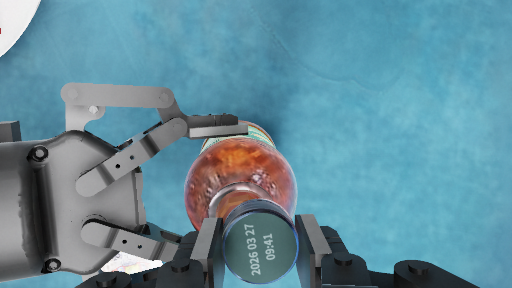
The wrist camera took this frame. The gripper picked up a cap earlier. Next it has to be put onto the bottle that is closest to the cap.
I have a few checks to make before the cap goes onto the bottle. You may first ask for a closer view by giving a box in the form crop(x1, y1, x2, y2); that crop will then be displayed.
crop(200, 130, 350, 280)
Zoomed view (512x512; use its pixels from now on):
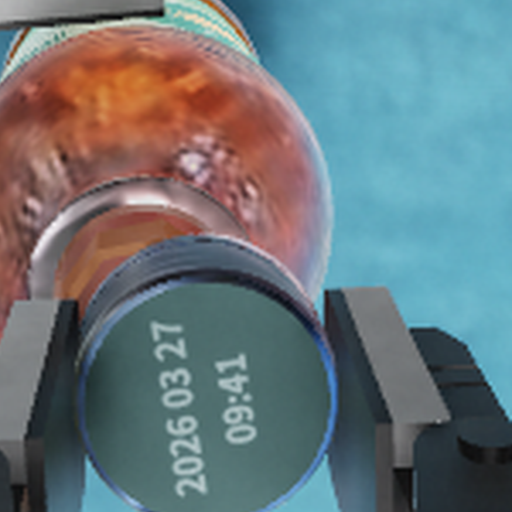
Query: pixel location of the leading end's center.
(200, 355)
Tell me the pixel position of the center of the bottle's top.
(147, 324)
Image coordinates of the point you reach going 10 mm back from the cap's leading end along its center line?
(205, 385)
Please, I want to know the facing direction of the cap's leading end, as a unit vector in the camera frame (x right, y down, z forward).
[-0.04, -0.10, 0.99]
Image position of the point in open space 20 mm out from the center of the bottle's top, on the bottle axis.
(149, 379)
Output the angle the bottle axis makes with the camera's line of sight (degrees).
19
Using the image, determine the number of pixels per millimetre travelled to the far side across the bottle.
7.4
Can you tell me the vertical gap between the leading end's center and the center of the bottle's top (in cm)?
2.1
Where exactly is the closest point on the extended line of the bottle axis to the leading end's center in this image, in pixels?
(149, 382)
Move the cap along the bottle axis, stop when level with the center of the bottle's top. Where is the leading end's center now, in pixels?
(192, 300)
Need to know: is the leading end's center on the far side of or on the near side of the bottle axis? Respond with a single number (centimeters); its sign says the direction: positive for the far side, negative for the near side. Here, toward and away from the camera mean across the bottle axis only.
-0.3
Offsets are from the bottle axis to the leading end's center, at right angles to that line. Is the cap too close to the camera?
Yes.
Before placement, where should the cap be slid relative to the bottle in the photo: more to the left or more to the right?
It should be slid more to the left.
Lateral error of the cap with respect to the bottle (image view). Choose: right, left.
Right
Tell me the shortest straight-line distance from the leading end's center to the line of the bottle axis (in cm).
0.7
